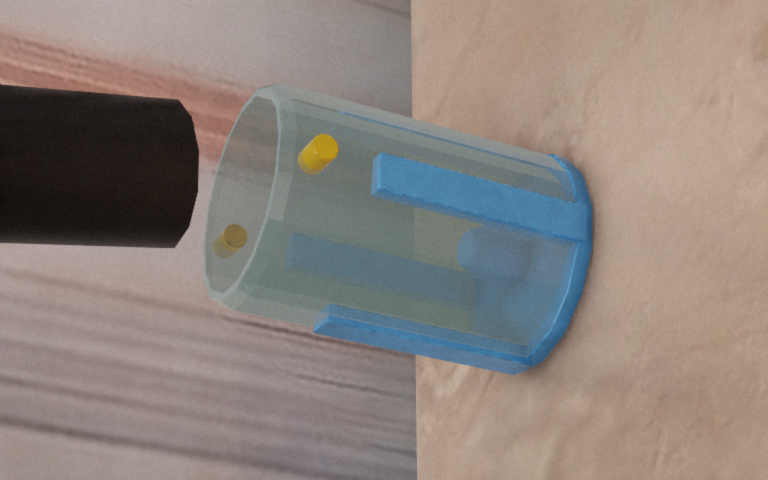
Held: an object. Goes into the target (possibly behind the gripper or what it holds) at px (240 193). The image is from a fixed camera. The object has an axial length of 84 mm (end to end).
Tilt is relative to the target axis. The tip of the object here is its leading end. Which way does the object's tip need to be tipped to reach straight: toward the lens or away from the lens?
Toward the lens, by 9°.
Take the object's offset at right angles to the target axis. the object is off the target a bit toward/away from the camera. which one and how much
toward, 3.6 mm
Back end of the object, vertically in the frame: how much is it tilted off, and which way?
10°, down
